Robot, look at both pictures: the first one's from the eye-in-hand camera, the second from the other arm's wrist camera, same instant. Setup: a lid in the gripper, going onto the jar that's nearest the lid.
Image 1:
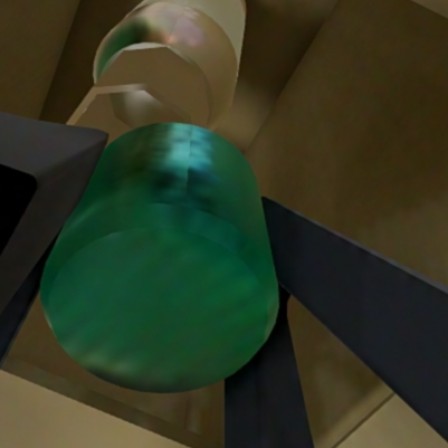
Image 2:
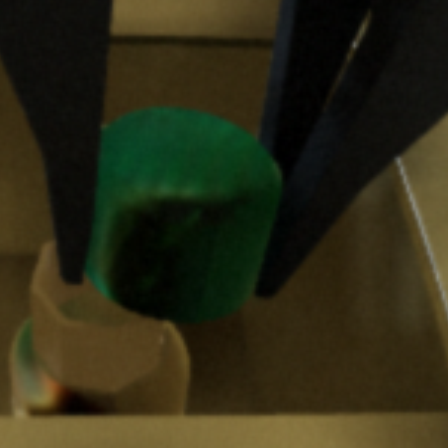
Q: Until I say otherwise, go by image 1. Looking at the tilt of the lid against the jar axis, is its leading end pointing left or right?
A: Left

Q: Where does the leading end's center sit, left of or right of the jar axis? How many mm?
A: Right, 11.1 mm

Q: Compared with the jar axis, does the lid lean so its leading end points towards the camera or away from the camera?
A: Away

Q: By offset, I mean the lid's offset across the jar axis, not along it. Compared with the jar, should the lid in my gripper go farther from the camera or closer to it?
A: It should go closer to the camera.

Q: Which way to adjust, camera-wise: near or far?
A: Near.
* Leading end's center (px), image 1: (173, 200)
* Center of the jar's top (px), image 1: (131, 142)
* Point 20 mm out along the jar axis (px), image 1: (93, 219)
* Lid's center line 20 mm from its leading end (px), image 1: (163, 298)
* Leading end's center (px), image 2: (168, 259)
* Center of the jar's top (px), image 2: (102, 275)
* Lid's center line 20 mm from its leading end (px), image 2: (188, 169)
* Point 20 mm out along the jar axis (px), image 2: (106, 197)
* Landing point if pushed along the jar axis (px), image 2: (165, 285)
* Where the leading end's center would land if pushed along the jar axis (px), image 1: (180, 175)

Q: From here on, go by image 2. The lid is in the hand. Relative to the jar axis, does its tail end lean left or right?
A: Right

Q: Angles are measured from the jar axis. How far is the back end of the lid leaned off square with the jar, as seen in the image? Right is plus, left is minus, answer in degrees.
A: 4°

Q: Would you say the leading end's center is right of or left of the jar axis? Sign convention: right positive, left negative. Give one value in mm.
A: 11.6

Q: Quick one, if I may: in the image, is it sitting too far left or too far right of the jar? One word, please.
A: right

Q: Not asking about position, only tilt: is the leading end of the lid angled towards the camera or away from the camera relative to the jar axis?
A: Towards

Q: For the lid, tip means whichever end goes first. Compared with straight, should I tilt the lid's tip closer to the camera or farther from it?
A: Farther from the camera.
